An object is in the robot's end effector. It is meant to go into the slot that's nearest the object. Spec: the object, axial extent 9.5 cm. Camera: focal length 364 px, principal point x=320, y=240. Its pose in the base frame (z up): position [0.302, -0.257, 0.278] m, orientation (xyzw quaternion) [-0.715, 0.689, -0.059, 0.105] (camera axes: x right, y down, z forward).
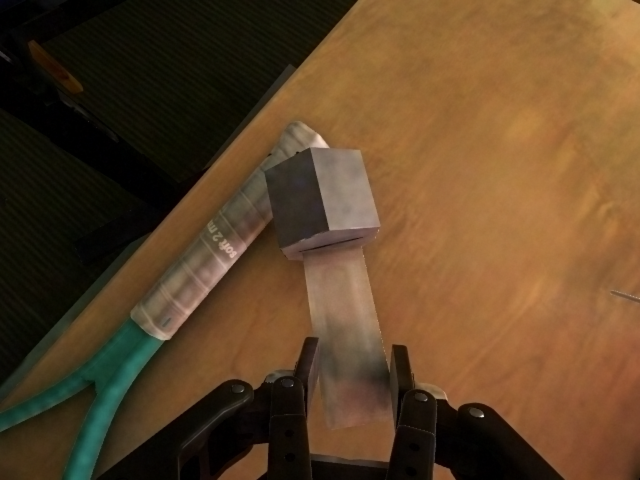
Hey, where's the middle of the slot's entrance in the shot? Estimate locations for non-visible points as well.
x=330, y=244
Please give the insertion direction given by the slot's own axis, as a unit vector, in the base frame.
[0.97, 0.26, 0.00]
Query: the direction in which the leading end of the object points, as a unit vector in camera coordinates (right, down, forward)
[-0.14, -0.87, 0.47]
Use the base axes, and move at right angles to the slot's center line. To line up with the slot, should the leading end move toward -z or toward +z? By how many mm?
Hard to tell from this view: probably between 9 mm -z and 3 mm +z. I'd look again from closer, or from another side.
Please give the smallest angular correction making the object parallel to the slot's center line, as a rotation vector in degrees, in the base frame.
[4, -14, 3]
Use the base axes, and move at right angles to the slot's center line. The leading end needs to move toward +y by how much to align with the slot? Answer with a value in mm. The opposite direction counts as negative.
0
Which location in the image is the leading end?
x=331, y=248
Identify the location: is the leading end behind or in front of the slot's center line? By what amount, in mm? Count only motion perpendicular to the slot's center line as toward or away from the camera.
Hard to tell from this view: probably between 2 mm in front and 10 mm behind. I'd look again from closer, or from another side.
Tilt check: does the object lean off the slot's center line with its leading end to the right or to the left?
Right
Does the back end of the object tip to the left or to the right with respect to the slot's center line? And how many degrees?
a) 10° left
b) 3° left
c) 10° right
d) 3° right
b
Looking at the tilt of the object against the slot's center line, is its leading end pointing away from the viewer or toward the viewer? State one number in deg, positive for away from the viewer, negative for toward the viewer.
15
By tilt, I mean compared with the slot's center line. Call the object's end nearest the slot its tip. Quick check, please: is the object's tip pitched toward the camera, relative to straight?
No
